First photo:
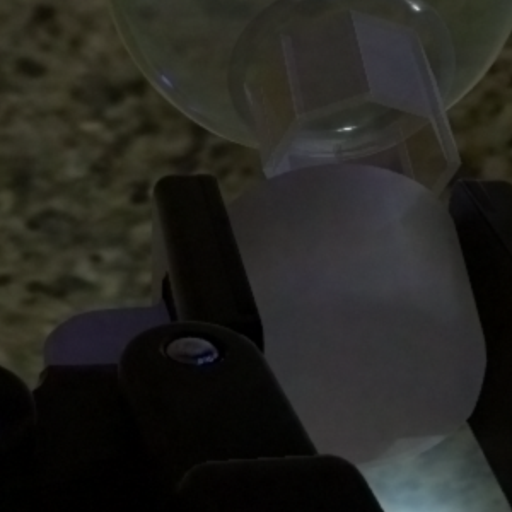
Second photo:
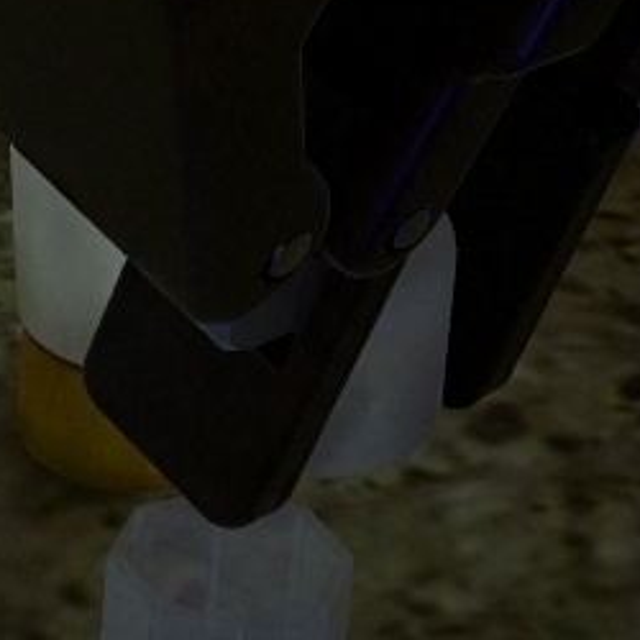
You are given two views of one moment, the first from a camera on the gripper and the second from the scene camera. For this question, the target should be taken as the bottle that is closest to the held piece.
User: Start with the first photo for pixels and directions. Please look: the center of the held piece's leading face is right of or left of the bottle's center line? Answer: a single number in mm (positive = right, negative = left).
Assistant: -5.9
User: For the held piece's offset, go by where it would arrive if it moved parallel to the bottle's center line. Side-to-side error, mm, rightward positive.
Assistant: -5.9 mm
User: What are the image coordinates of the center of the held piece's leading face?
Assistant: (327,258)
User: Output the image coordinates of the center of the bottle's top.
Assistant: (362,167)
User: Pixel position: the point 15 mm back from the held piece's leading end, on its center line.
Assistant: (347,361)
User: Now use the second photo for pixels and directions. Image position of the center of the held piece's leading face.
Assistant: (287,394)
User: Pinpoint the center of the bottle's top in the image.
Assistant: (230,556)
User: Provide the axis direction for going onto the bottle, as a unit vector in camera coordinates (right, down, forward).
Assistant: [-0.05, 0.86, 0.50]
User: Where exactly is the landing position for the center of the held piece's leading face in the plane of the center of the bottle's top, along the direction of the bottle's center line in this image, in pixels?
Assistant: (274,531)
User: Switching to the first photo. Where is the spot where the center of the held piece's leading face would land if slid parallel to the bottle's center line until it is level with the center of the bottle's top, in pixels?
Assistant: (309,167)
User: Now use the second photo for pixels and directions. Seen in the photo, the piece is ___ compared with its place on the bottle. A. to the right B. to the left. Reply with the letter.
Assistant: A
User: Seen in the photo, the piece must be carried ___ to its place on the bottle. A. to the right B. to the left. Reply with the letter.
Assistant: B
